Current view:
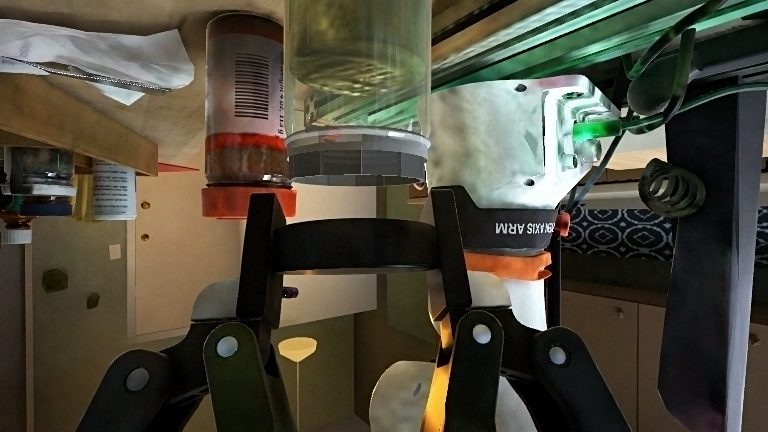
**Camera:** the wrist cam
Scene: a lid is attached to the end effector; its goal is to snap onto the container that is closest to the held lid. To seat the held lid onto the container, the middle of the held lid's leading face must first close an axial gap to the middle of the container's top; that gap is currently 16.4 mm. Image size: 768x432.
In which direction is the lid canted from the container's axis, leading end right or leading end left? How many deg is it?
left, 0.7°

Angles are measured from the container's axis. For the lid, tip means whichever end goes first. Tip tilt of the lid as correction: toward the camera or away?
As correction, the tip should be tilted 11.0° toward the camera.

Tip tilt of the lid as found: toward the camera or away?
As found, the tip is tilted 11.0° away from the camera.

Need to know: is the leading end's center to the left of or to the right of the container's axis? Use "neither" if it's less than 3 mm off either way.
neither

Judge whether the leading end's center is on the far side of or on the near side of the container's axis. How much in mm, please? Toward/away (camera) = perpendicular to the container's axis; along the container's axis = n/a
Unclear from this view: somewhere between 13 mm to the near side and 3 mm to the far side. A closer look or another angle would help.

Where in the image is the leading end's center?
[356, 232]

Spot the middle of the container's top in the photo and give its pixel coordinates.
[357, 181]

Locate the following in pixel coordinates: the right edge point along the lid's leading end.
[435, 230]

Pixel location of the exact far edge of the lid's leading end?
[356, 241]

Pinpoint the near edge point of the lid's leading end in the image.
[355, 217]

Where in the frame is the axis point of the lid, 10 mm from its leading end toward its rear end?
[356, 263]

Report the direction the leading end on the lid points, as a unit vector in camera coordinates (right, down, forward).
[-0.03, -0.98, 0.18]

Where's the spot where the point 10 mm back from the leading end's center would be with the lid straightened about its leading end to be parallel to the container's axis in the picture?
[356, 263]

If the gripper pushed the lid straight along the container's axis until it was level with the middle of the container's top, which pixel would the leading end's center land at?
[356, 180]
